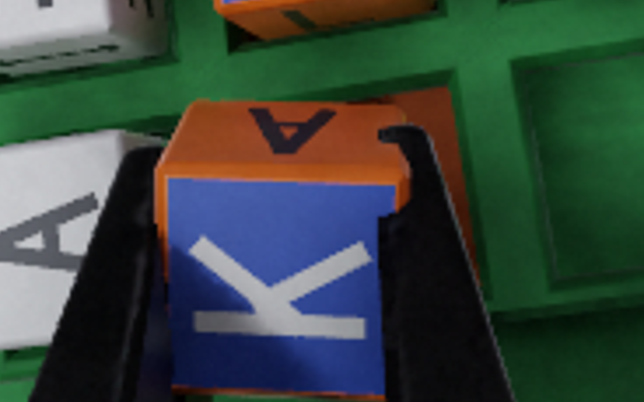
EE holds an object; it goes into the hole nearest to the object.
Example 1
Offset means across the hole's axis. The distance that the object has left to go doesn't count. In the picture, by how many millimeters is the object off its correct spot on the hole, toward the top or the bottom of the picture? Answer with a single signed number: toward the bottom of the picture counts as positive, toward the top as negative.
+1 mm
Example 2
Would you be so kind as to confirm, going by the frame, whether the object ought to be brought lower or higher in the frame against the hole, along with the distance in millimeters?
Higher, 1 mm
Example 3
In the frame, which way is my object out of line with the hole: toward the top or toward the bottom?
bottom
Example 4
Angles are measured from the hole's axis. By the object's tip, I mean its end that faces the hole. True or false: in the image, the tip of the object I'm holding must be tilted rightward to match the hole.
True
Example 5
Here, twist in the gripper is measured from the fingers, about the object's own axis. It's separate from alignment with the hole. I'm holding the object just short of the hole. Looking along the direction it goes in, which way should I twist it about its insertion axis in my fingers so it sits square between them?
Counterclockwise
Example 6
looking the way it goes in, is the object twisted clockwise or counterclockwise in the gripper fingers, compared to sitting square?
clockwise
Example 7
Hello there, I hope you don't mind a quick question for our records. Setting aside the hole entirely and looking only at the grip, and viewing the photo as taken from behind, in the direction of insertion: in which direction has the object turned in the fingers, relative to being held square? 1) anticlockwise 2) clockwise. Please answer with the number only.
2
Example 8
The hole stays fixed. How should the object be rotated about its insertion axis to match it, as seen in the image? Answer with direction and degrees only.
counterclockwise 12 degrees
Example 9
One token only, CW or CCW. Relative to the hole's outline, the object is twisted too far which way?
CW
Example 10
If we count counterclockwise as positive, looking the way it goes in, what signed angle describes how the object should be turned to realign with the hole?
12°
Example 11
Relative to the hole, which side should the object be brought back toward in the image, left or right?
Right
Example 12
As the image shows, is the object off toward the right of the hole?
No
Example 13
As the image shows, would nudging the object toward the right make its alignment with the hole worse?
No
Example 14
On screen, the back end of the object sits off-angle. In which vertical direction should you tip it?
Up
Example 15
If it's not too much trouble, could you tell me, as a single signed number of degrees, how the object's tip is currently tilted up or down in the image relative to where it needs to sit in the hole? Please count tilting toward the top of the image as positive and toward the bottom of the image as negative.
+20°
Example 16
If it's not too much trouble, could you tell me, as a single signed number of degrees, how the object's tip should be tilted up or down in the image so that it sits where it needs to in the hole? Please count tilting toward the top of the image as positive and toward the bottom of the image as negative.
-20°
